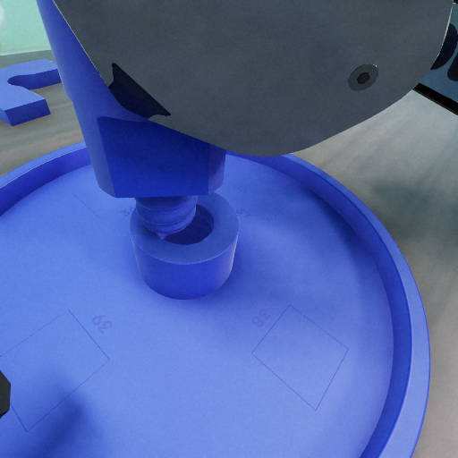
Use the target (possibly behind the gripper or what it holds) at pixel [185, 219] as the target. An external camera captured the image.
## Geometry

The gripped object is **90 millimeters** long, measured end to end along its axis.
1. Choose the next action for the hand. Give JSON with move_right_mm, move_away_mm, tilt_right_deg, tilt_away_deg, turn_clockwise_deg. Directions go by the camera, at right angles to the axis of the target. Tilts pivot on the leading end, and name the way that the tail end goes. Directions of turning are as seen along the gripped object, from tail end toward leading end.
{"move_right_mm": 6.9, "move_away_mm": 1.2, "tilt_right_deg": 0, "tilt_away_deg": -1, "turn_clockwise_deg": 0}
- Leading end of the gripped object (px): (167, 219)
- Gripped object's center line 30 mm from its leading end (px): (160, 150)
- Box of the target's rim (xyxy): [151, 198, 216, 244]
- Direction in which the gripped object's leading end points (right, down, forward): [-0.09, 0.69, 0.72]
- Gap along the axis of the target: 1.7 mm
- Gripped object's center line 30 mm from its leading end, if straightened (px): (161, 151)
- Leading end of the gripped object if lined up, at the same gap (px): (185, 216)
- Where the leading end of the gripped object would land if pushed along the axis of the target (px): (167, 222)
